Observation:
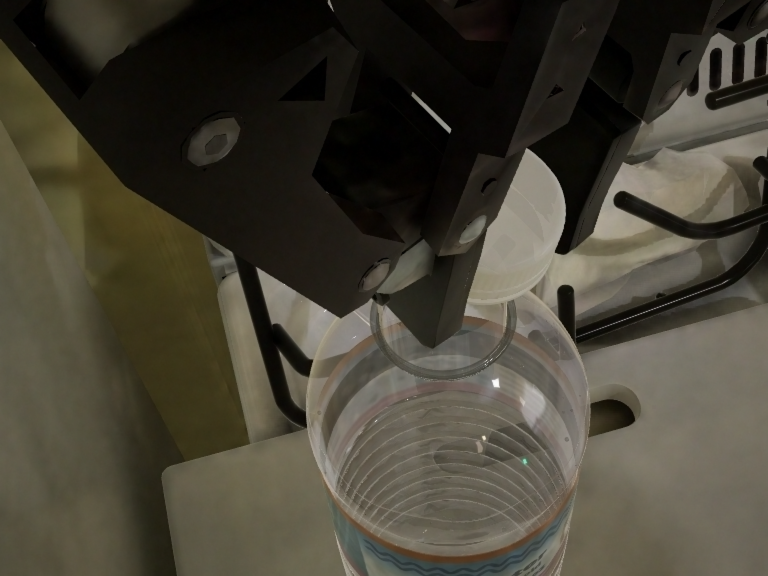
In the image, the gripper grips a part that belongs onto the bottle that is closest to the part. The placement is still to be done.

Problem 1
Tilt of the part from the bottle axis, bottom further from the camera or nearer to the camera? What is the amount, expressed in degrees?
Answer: further, 8°
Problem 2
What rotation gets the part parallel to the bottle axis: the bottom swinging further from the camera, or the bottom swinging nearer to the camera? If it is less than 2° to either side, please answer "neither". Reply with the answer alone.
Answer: nearer
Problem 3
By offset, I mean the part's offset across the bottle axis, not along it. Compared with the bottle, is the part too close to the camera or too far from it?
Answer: Too far
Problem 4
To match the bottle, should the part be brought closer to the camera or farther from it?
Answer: Closer
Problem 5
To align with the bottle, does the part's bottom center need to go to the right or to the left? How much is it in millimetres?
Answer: left, 6.5 mm
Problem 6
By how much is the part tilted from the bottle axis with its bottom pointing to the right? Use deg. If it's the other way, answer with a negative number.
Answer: -9
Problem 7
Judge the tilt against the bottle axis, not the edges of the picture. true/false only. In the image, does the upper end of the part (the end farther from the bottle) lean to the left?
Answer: false
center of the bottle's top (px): [443, 313]
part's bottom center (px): [476, 234]
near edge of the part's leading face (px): [476, 305]
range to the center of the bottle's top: 19.7 cm
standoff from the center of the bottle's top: 16.7 mm
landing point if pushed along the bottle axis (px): [476, 286]
